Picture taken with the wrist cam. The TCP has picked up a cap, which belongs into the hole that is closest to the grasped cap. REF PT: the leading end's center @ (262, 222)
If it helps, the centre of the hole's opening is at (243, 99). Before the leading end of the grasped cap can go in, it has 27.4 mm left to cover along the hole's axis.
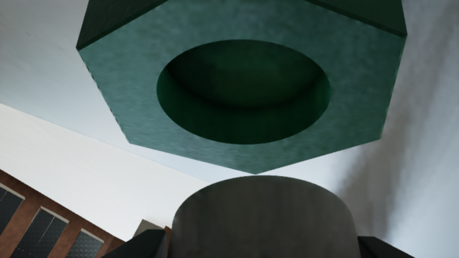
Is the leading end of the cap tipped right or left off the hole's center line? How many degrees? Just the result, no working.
1 degree left

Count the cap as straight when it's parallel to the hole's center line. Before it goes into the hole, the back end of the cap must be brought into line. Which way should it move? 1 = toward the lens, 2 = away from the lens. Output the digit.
2

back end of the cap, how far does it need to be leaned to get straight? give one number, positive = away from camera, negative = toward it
+9°

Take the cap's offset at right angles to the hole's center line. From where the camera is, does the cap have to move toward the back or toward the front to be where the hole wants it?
front

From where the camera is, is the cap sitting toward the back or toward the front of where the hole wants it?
back

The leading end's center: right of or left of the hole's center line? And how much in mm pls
5.1 mm right

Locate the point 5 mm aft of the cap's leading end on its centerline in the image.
(263, 243)

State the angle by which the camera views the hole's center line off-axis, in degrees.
54

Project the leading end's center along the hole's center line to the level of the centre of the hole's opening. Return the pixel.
(264, 115)
